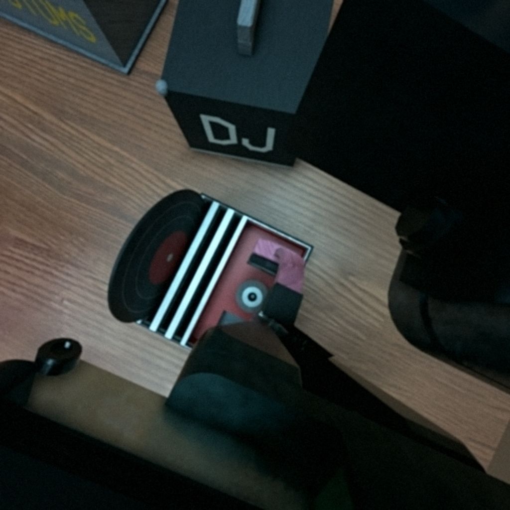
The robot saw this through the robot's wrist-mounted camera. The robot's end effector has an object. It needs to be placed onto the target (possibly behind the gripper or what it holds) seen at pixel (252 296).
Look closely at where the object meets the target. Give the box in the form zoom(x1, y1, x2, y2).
zoom(160, 200, 320, 360)
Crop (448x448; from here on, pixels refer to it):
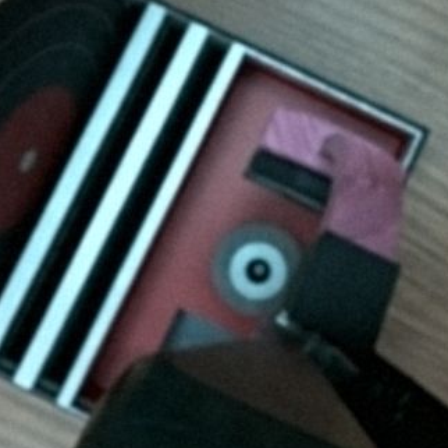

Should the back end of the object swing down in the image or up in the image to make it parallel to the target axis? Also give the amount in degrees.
1 deg up

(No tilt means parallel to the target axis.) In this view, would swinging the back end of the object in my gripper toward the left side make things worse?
No
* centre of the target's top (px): (258, 271)
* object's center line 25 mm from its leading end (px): (264, 296)
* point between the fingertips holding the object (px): (301, 368)
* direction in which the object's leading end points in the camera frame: [-0.09, 0.04, 1.00]

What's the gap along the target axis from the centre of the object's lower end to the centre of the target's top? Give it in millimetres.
Hard to tell when looking along the axis: roughly 18 to 45 mm. A side view would help.
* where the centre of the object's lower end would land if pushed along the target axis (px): (258, 270)
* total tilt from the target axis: 5 deg
